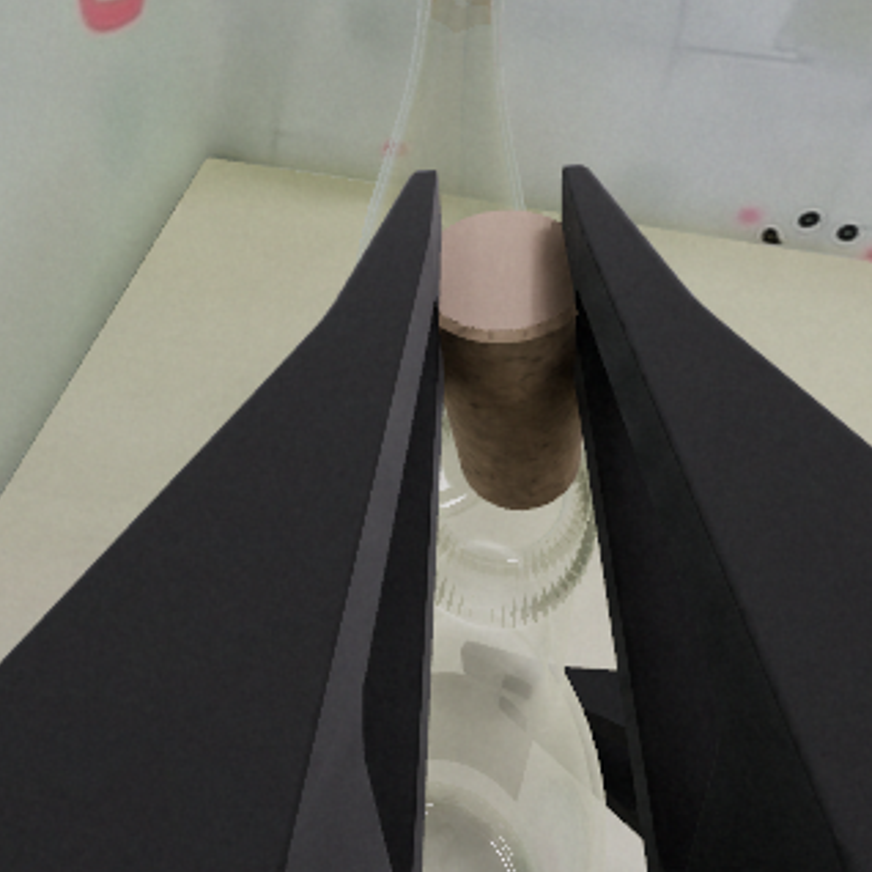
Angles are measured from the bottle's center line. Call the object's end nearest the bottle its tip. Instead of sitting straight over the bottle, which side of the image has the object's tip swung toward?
Right
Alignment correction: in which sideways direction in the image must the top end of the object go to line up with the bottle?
Right
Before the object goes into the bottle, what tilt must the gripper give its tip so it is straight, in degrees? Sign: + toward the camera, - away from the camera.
-7°
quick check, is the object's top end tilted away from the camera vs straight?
yes
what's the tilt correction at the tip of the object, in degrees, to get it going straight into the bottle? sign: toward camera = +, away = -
-7°
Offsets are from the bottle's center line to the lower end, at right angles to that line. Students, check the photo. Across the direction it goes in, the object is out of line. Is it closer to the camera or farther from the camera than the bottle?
Closer
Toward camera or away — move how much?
4.8 mm away from the camera.
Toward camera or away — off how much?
4.8 mm toward the camera.
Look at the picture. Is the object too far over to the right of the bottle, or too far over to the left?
right
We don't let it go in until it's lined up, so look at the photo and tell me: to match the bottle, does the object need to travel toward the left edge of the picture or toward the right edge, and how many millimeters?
Toward the left edge, 2.5 mm
